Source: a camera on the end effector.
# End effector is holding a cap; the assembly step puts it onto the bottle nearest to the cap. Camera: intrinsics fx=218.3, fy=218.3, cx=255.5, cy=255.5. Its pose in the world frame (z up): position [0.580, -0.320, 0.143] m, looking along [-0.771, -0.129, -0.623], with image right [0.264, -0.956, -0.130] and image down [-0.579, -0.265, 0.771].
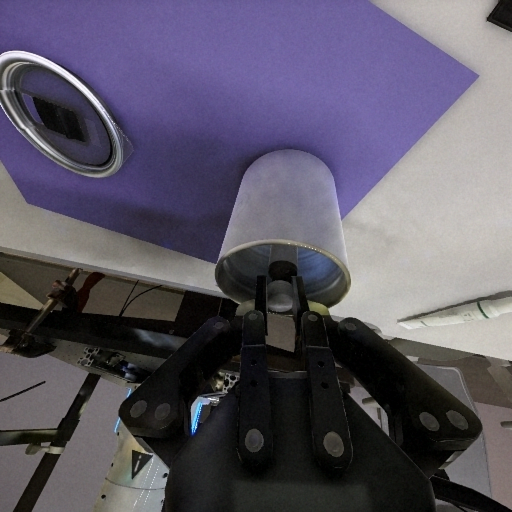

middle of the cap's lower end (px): [279, 289]
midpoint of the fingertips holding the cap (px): [279, 286]
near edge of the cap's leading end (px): [279, 279]
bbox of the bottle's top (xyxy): [271, 278, 292, 289]
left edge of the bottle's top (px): [271, 283]
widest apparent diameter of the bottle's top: 21 px
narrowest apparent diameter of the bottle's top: 11 px
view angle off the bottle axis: 58°
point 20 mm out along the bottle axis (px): [280, 307]
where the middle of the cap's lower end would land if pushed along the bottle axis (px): [279, 284]
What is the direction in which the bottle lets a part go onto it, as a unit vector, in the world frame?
[0.00, 0.00, -1.00]
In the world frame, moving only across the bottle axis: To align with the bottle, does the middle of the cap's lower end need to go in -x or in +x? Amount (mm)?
+x, 1 mm
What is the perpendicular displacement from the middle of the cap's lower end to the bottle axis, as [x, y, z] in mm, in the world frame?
[1.2, -1.2, 0.0]
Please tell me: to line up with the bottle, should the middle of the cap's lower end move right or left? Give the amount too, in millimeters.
right, 1 mm
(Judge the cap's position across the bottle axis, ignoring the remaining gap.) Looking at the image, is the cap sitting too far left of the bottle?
Yes
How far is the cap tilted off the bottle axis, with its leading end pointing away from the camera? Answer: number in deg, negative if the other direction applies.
11
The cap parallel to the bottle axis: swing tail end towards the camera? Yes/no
no
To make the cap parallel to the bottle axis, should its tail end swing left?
yes
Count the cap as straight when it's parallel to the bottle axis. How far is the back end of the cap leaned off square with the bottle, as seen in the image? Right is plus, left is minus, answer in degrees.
5°
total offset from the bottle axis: 2 mm
